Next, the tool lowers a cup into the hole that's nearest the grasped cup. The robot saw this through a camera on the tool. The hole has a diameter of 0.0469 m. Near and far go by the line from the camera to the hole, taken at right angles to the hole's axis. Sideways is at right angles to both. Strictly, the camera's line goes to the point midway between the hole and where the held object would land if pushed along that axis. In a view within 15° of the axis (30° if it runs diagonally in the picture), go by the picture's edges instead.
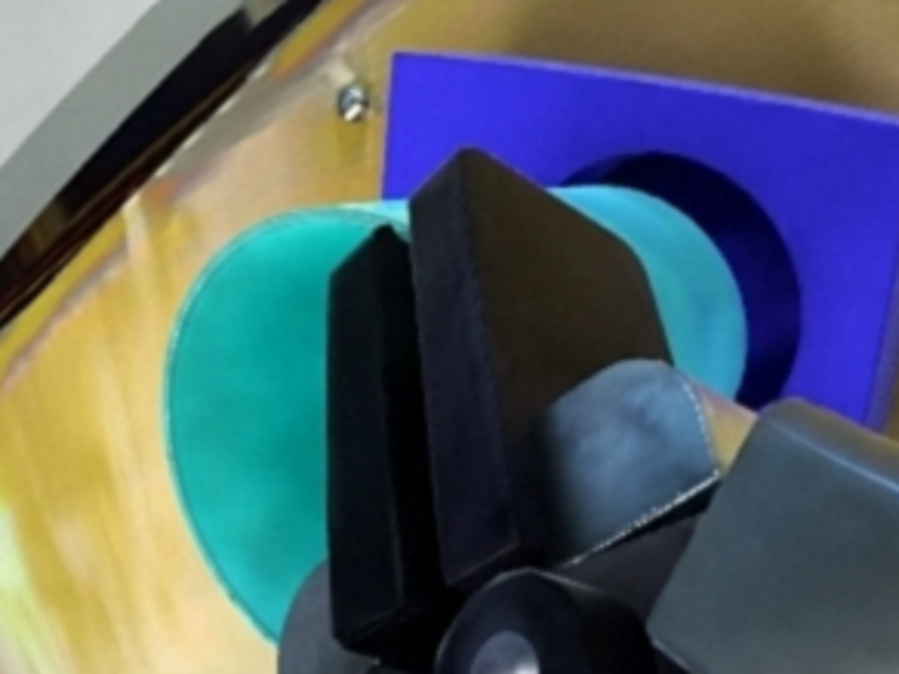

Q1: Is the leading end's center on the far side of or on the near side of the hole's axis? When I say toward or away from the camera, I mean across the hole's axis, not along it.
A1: Far side
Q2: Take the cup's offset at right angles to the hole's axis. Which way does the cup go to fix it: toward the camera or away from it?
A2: Toward the camera, 3.7 mm.
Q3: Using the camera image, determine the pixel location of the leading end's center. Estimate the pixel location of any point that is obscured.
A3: (610, 330)
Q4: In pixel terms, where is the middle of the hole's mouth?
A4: (649, 308)
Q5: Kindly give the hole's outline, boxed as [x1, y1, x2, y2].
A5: [513, 152, 800, 457]
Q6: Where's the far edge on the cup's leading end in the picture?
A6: (503, 386)
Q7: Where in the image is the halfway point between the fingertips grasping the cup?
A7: (473, 245)
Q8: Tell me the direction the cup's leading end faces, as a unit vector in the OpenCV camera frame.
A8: [0.49, -0.23, 0.84]
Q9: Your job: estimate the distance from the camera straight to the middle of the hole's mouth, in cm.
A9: 15.5 cm
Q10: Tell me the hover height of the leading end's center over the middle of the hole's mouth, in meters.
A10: 0.0075 m
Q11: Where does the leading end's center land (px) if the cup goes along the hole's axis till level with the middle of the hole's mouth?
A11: (630, 319)
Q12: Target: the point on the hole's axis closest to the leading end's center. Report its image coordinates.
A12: (630, 318)
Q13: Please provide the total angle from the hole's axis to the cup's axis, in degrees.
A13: 0°
